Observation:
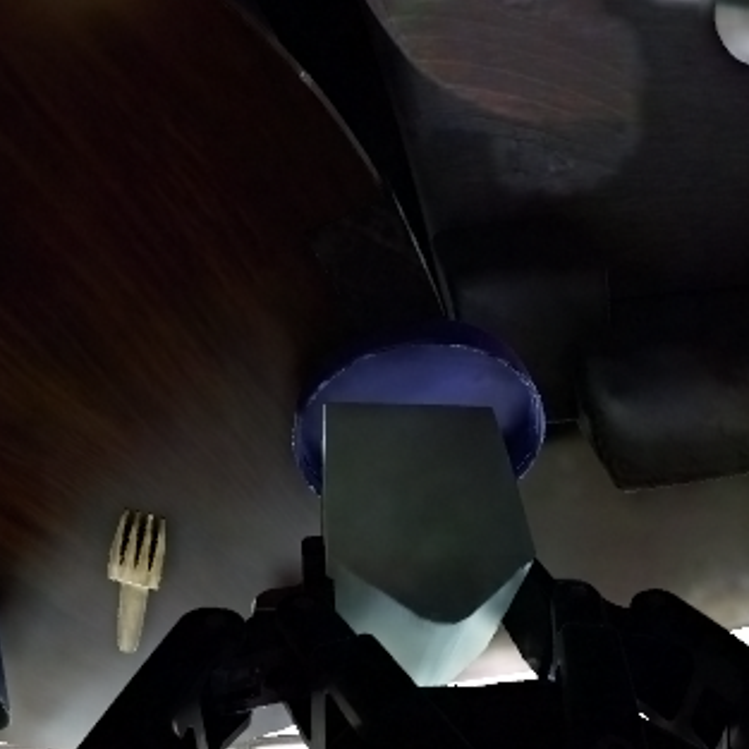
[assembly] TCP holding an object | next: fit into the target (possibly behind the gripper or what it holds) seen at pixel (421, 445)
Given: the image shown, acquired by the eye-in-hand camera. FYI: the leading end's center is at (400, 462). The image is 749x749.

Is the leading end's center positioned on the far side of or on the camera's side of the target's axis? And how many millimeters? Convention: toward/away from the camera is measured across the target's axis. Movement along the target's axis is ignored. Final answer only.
Camera's side, 15.1 mm
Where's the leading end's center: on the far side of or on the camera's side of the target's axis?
Camera's side
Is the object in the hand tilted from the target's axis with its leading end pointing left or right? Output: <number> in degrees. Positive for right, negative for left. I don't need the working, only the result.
-1
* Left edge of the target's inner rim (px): (299, 463)
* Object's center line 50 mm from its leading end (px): (419, 595)
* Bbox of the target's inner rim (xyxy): [297, 342, 539, 522]
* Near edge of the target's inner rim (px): (406, 343)
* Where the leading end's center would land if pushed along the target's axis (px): (394, 418)
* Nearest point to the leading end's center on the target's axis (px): (428, 489)
